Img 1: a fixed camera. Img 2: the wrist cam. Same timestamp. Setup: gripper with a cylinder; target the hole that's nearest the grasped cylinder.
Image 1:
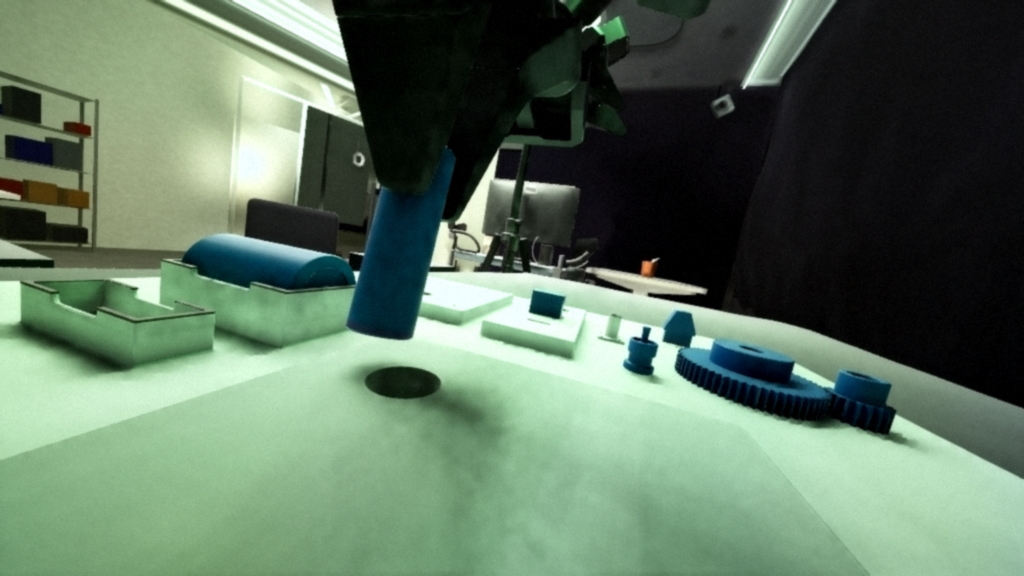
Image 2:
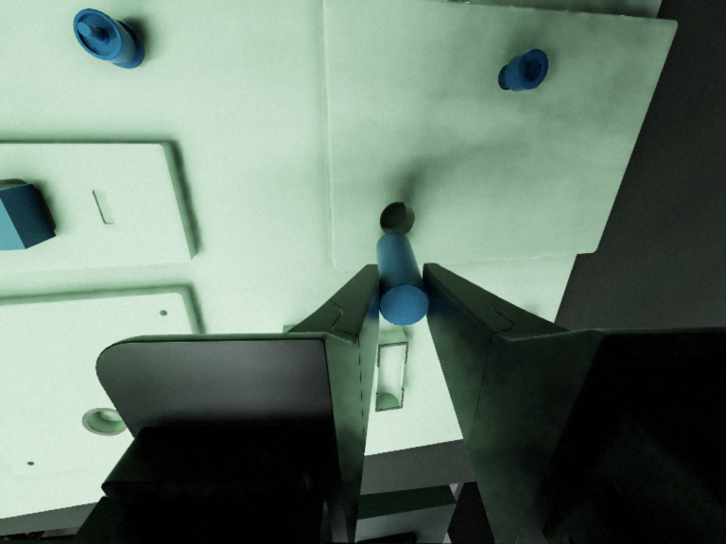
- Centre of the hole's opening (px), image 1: (404, 380)
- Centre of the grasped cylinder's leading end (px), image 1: (380, 333)
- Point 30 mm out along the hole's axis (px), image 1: (422, 253)
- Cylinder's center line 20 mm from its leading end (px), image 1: (399, 256)
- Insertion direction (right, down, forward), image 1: [-0.17, 0.98, 0.12]
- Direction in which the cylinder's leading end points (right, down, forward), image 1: [-0.22, 0.97, -0.08]
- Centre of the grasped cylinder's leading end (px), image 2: (393, 248)
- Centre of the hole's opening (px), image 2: (397, 219)
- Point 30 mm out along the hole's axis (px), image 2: (419, 241)
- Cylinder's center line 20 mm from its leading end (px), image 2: (396, 266)
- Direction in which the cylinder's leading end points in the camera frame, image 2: [0.02, -0.44, 0.90]
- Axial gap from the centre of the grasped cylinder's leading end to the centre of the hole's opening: 8 mm
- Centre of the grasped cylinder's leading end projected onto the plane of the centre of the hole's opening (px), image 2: (388, 242)
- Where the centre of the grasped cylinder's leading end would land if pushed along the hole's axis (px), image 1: (376, 363)
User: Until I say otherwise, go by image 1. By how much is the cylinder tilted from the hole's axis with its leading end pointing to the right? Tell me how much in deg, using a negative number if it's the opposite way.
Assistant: -6
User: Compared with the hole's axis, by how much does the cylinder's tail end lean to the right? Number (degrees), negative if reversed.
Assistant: 6
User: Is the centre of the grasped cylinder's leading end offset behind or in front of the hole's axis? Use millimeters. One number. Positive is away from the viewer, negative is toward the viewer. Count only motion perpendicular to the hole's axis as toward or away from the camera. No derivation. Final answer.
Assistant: 9
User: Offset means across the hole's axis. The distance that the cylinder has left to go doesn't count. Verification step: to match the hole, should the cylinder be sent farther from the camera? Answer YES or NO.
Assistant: NO
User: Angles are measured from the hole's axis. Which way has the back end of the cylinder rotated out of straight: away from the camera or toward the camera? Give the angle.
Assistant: Away from the camera, 10°
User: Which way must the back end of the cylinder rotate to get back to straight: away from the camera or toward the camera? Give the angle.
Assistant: Toward the camera, 10°
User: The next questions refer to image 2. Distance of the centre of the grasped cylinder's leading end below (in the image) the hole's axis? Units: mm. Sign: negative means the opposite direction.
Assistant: 11
